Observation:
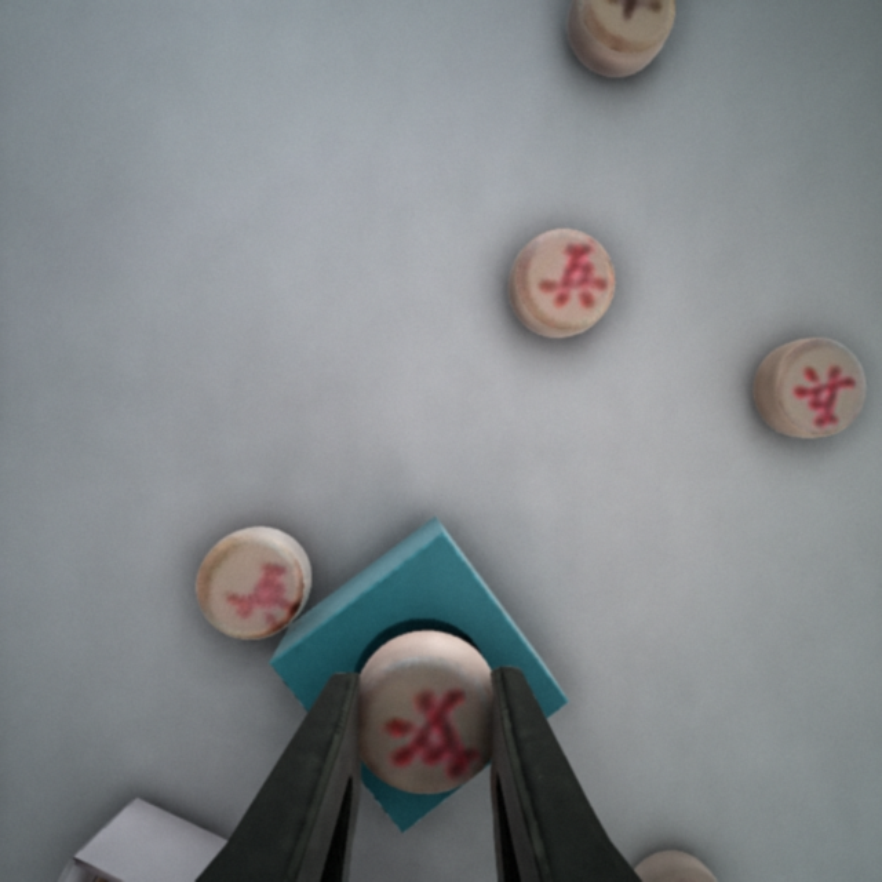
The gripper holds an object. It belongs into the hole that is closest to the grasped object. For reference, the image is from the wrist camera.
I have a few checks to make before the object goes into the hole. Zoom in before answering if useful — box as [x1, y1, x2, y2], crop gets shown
[270, 460, 610, 800]
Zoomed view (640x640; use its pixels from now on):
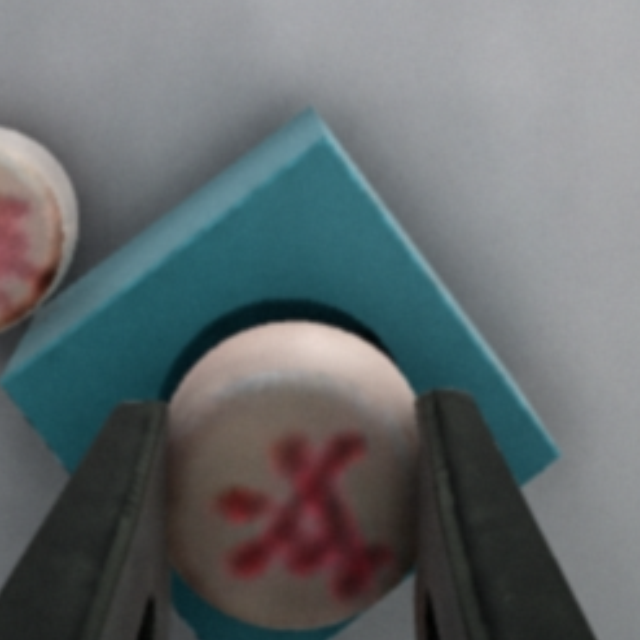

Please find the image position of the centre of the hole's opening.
(283, 426)

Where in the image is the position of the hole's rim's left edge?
(154, 444)

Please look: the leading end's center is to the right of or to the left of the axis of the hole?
Right

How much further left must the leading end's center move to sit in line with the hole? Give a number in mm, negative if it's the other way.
1.1

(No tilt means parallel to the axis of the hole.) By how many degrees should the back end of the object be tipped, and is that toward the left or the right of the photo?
5°, toward the right.

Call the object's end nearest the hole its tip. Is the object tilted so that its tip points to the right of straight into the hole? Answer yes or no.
yes

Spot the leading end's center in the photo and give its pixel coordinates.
(294, 440)

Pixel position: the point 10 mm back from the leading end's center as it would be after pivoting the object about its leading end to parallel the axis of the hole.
(301, 495)

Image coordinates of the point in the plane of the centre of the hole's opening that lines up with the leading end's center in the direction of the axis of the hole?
(287, 370)

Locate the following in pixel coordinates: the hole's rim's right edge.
(409, 408)

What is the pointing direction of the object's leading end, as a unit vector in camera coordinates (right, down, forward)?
[-0.01, -0.10, 0.99]

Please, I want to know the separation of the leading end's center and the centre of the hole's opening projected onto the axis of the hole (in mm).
16.5

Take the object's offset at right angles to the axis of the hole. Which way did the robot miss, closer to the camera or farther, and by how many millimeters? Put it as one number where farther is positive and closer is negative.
-6.5 mm

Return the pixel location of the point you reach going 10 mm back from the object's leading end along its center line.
(292, 505)

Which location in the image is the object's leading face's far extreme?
(308, 561)

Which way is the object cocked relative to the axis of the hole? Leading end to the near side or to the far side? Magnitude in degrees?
5 degrees to the near side

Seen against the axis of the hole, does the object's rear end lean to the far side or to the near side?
Far side
